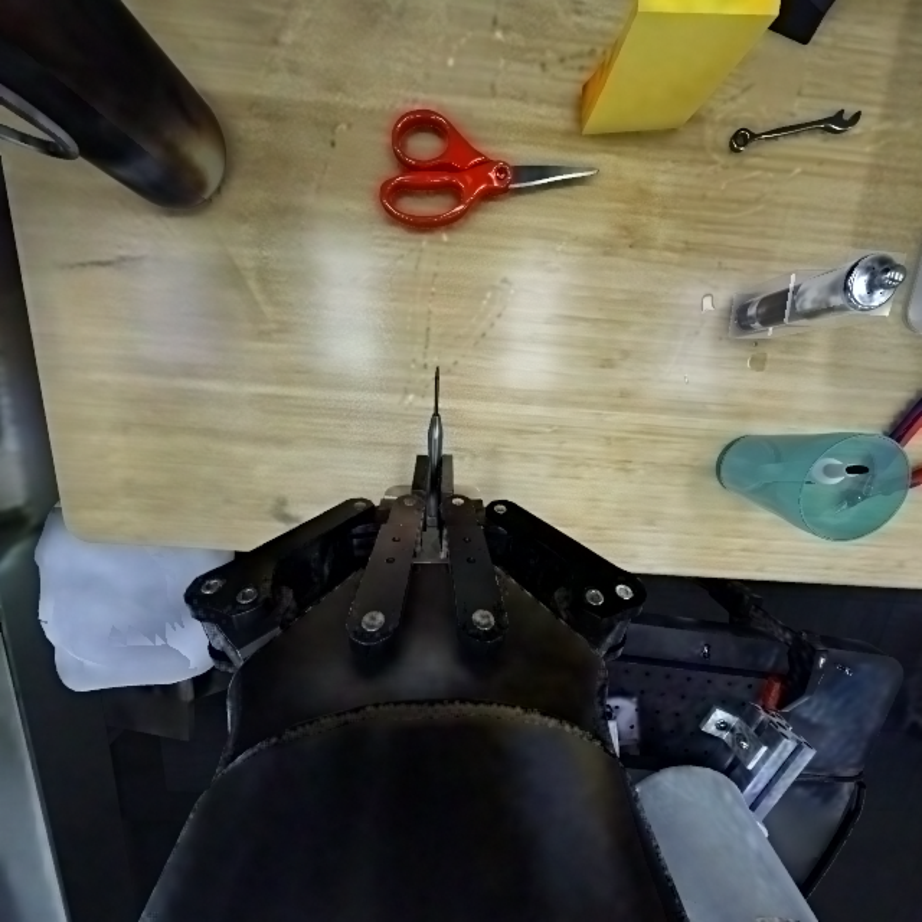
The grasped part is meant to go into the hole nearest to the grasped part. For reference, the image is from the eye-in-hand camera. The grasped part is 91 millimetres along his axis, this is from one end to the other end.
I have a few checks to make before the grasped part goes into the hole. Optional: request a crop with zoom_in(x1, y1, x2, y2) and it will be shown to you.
zoom_in(370, 430, 520, 580)
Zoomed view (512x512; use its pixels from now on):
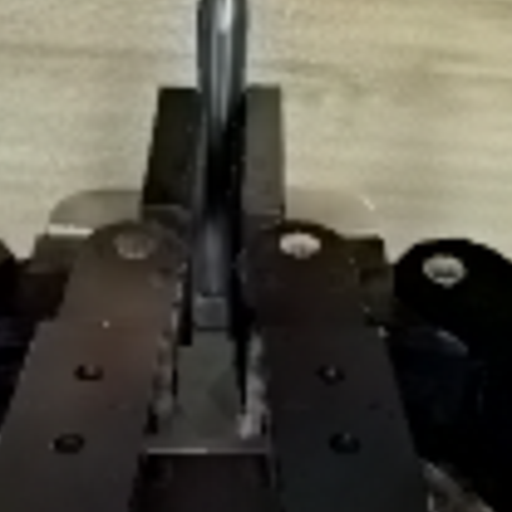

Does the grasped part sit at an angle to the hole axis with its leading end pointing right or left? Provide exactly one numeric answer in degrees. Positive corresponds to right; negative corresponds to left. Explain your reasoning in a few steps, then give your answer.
Leading end at x=214, y=318
50 mm back along its center line: x=221, y=62
If it were straight, that would be at x=172, y=65
The difference has a component of 48.8 px right
At about 6.8 px/mm, that's 48.8 / 6.8 = 7.2 mm
Its back end leans asin(7.2 / 50) = 8° that way, so its leading end points left
Answer: -8

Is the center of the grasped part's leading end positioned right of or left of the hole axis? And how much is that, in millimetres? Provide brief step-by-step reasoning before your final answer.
Leading end at x=214, y=318, hole at x=254, y=388
Gap along the axis ≈ 15.0 mm
Pushed straight in, it lands at x=224, y=381
Its miss has a component of 28.1 px left
Scale that way ≈ 5.67 px/mm
Offset = 28.1 / 5.67 = 5.0 mm
Answer: 5.0 mm left

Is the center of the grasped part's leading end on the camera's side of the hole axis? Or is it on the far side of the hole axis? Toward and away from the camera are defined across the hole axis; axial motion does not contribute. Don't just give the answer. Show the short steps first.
Leading end at x=214, y=318, hole at x=254, y=388
Gap along the axis ≈ 15.0 mm
Pushed straight in, it lands at x=224, y=381
Its miss has a component of 12.4 px away from the camera
Scale that way ≈ 4.06 px/mm
Offset = 12.4 / 4.06 = 3.1 mm
Answer: Far side
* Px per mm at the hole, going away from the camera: 4.1
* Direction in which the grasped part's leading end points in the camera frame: [-0.07, 0.86, 0.50]
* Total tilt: 8 degrees
